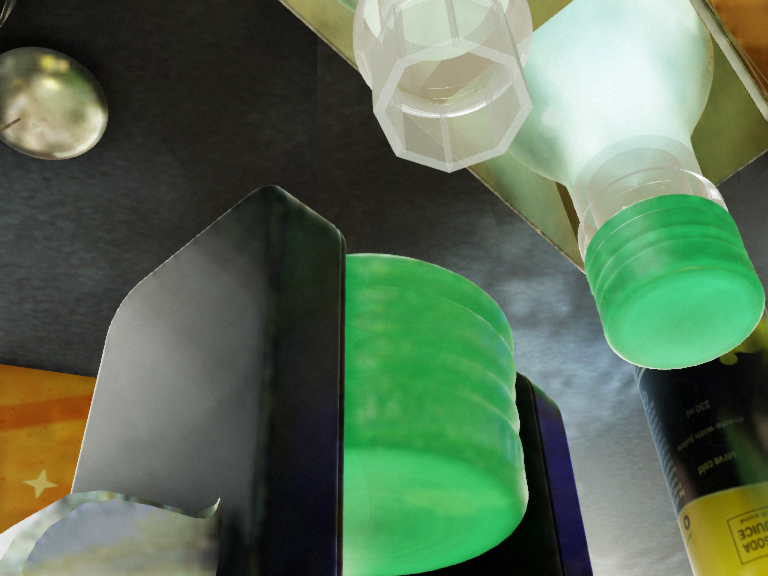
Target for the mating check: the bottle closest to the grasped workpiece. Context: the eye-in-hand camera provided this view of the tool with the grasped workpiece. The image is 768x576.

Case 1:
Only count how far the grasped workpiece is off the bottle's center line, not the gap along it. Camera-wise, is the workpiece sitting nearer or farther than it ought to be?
nearer
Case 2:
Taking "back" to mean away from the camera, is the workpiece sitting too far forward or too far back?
too far forward
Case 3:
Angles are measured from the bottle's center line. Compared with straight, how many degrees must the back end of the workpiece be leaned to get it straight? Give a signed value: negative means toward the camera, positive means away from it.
-5°
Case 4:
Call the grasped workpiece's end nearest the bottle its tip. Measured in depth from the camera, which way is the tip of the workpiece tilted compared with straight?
Toward the camera
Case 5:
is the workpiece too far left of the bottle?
yes
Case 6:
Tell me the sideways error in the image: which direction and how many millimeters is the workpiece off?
Left, 11.2 mm
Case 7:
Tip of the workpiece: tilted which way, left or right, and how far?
2° to the right
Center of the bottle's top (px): (453, 109)
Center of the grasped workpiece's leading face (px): (368, 335)
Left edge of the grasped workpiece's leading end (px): (231, 344)
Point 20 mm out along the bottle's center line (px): (469, 211)
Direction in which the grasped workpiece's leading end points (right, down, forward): [-0.01, -0.77, 0.64]
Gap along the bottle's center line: 42.0 mm
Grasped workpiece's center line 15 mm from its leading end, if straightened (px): (372, 478)
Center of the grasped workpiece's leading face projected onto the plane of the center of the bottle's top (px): (361, 80)
